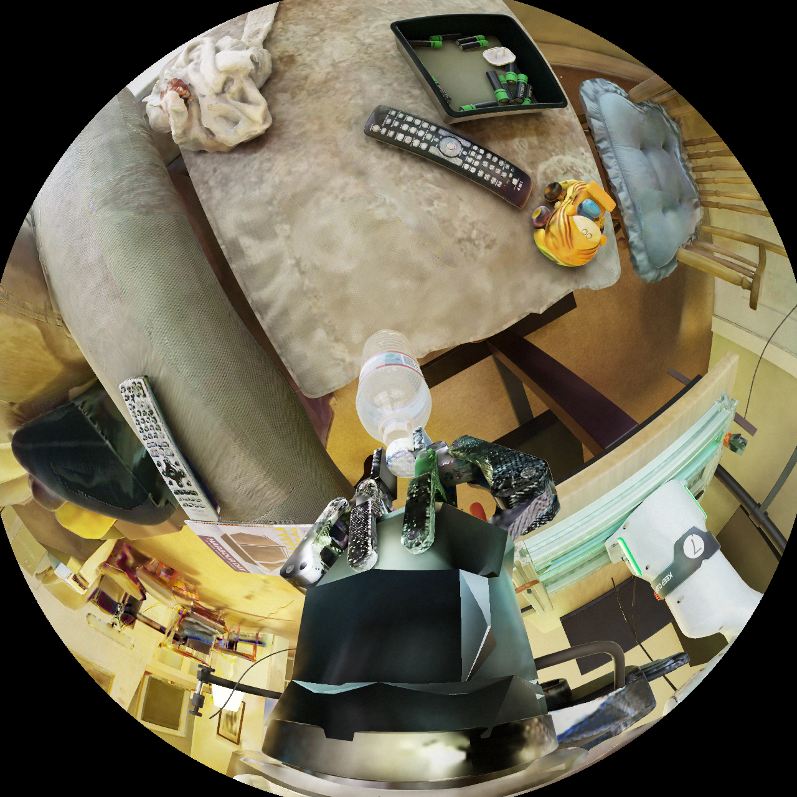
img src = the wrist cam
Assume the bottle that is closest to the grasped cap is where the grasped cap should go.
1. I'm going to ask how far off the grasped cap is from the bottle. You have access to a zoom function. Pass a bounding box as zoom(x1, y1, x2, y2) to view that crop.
zoom(360, 390, 460, 490)
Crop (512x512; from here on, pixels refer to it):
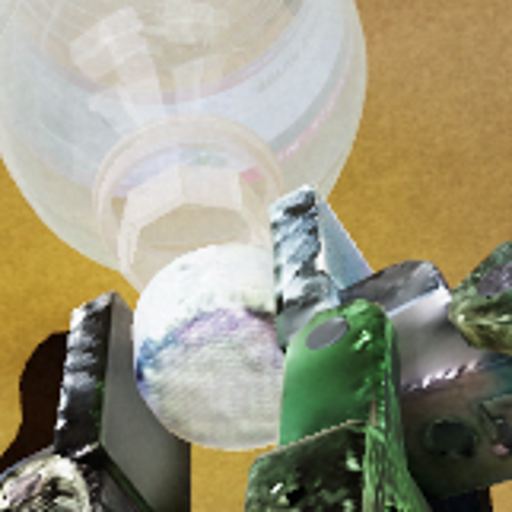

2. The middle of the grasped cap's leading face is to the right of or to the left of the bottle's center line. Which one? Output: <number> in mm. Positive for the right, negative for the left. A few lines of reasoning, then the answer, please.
Leading end at (234, 328), bottle at (197, 256)
Gap along the axis ≈ 11.8 mm
Pushed straight on, it lands at (226, 274)
Its miss has a component of 26.2 px to the right
Scale that way ≈ 7.23 px/mm
Offset = 26.2 / 7.23 = 3.6 mm
Answer: 3.6

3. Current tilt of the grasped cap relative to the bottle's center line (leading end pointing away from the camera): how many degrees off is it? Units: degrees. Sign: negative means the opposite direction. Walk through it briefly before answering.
If it were straight, the grasped cap would be seen about 40° from end-on
It's seen about 34° from end-on
Its tail end leans 40 - 34 = 6° nearer to the camera, so its leading end points further from the camera
Answer: 6

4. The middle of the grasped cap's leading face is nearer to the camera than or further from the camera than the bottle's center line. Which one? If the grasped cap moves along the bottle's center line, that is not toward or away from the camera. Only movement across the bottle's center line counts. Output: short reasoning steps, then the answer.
Leading end at (234, 328), bottle at (197, 256)
Gap along the axis ≈ 11.8 mm
Pushed straight on, it lands at (226, 274)
Its miss has a component of 21.7 px further from the camera
Scale that way ≈ 5.71 px/mm
Offset = 21.7 / 5.71 = 3.8 mm
Answer: Further
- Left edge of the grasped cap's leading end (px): (133, 339)
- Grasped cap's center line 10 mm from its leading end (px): (237, 372)
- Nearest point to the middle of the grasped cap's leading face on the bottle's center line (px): (203, 310)
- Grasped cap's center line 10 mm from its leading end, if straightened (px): (241, 378)
